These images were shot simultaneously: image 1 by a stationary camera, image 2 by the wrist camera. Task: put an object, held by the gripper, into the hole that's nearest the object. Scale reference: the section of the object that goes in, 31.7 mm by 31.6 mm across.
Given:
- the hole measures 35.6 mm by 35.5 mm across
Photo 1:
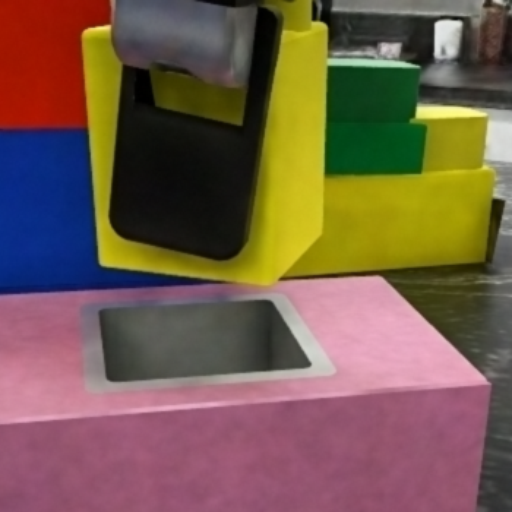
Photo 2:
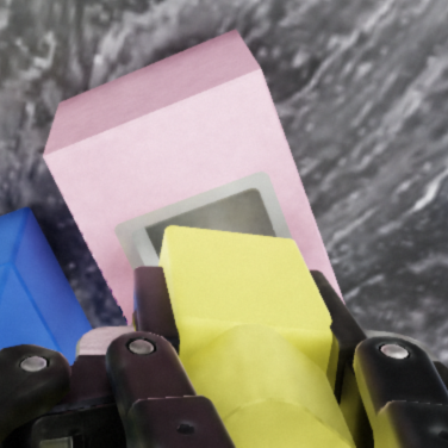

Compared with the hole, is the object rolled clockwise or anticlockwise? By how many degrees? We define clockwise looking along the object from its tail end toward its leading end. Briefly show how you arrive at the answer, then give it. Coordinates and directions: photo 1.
Across its leading end, its midline runs from (137, 239) to (300, 257)
Matched to the hole, that would run from (128, 253) to (301, 243)
So it's rolled about 31° clockwise
Final answer: Clockwise, 31°
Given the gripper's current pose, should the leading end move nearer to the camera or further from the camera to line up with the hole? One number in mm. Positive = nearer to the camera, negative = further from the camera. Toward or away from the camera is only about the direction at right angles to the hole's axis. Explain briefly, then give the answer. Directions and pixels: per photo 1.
Photo 1: leading end at (216, 248), hole at (198, 336)
Photo 2: leading end at (218, 287), hole at (215, 263)
Let g be the gap along the axis, d the offset away from photo 1's camera, and s the offset to the right in photo 1
s ≈ 3.5 mm
In photo 1 it looks 15.8 mm out along the axis: 0.93 g + 0.38 d = 15.8
In photo 2 it looks -0.3 mm across the axis (right is positive): -1.0 d - 0.03 s = -0.3
Solving: g = 16.9 mm, d = 0.2 mm
Final answer: 0.2
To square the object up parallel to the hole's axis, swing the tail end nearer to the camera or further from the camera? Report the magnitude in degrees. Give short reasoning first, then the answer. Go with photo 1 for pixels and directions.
If it were straight, the object would be seen about 73° from end-on
It's seen about 72° from end-on
Its tail end leans 73 - 72 = 1° nearer to the camera, so its leading end points further from the camera
Final answer: Further, 1°
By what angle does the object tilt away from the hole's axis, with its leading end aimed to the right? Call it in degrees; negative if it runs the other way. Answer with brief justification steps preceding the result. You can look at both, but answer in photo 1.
Leading end at (216, 248)
20 mm back along its center line: (214, 136)
If it were straight, that would be at (216, 136)
The difference has a component of 1.9 px to the left
At about 5.85 px/mm, that's 1.9 / 5.85 = 0.3 mm
Its tail end leans asin(0.3 / 20) = 1° that way, so its leading end points to the right
Final answer: 1
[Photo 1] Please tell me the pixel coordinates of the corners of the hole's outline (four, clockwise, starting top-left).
(98, 308), (271, 299), (314, 367), (106, 383)
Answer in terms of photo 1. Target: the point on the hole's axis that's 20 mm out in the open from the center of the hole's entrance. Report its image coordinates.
(197, 232)
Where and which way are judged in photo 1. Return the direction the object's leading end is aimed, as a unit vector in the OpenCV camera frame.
[-0.01, 0.91, 0.42]
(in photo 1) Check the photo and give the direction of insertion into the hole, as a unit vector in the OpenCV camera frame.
[-0.03, 0.92, 0.39]
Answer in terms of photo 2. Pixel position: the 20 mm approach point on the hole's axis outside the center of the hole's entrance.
(224, 305)
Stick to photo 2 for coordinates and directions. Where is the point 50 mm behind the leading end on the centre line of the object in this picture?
(257, 437)
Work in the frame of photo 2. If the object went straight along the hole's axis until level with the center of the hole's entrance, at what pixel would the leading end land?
(211, 253)
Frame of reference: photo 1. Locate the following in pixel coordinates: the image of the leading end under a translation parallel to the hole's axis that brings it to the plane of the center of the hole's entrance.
(217, 335)
